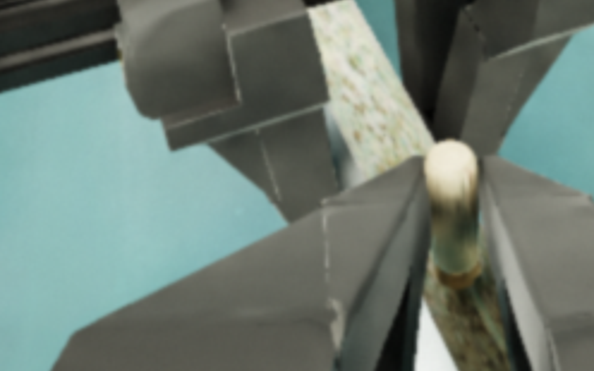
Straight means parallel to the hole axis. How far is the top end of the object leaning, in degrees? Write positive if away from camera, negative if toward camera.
+4°
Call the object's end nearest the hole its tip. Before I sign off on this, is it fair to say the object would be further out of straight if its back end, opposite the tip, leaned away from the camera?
Yes
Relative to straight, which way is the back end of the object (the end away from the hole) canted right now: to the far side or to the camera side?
Far side
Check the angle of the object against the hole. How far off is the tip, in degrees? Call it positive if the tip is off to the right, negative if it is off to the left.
+4°
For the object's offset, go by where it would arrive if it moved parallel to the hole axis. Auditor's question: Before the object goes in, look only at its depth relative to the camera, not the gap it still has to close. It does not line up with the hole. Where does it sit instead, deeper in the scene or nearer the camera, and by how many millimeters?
Nearer the camera, 2 mm
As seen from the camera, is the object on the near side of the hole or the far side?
near
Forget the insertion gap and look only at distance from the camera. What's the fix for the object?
Move it away from the camera.
